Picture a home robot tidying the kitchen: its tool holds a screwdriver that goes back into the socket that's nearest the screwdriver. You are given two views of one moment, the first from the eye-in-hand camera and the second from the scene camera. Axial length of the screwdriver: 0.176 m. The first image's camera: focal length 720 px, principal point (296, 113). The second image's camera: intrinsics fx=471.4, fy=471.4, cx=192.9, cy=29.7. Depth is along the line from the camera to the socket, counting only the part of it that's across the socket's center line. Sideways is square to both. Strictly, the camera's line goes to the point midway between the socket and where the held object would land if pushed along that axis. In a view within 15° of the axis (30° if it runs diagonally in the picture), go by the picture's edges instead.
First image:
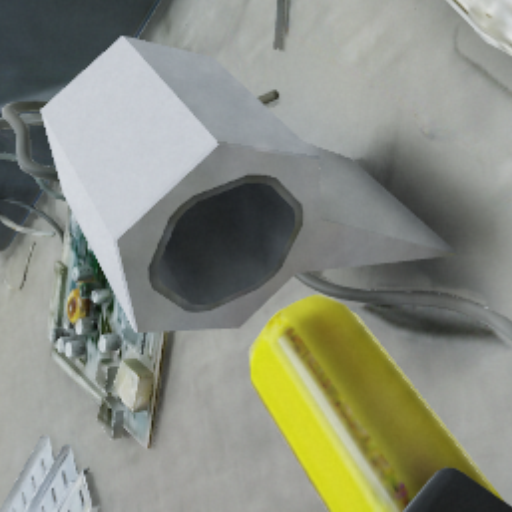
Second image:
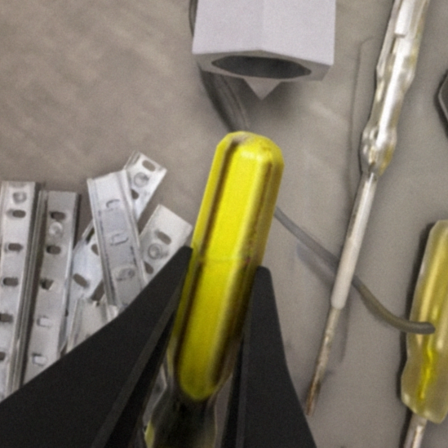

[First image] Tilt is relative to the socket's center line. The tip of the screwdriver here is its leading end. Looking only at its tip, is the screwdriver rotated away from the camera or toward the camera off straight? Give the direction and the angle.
Toward the camera, 14°
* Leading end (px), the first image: (282, 320)
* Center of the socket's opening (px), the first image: (230, 245)
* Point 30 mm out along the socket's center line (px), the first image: (322, 367)
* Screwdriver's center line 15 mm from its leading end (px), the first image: (341, 400)
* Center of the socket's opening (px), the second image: (260, 68)
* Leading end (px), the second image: (254, 134)
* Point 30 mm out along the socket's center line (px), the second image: (252, 173)
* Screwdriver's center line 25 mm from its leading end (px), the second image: (234, 223)
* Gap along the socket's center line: 19.4 mm
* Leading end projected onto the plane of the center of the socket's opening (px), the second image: (260, 67)
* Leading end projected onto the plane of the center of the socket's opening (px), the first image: (226, 246)

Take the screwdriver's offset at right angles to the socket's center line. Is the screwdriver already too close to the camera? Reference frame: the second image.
Yes
